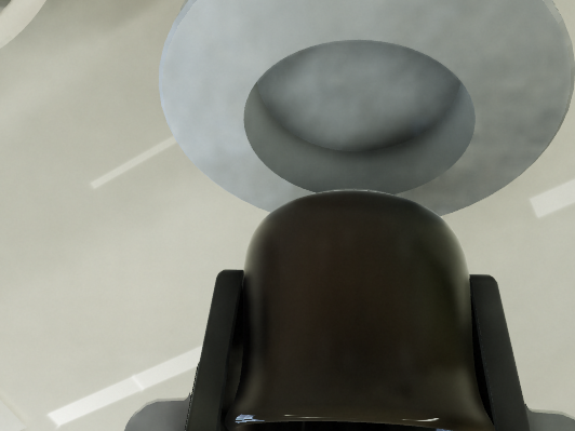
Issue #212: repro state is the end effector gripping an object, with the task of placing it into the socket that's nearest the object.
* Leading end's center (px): [352, 229]
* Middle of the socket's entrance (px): [356, 136]
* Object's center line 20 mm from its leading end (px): [353, 301]
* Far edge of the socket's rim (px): [356, 198]
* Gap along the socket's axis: 13.9 mm
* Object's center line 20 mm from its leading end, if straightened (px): [352, 301]
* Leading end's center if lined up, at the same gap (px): [356, 181]
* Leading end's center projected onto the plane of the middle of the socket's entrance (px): [353, 188]

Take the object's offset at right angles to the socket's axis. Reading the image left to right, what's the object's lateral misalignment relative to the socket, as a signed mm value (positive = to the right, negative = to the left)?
-0.9 mm

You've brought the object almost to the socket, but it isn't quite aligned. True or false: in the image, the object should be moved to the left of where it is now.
False

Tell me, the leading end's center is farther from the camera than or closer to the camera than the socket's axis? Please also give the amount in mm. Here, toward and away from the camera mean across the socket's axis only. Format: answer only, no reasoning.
22.8 mm farther

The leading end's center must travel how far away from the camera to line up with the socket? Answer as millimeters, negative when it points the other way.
-22.8

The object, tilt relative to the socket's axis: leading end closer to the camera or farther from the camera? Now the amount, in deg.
1 degree farther
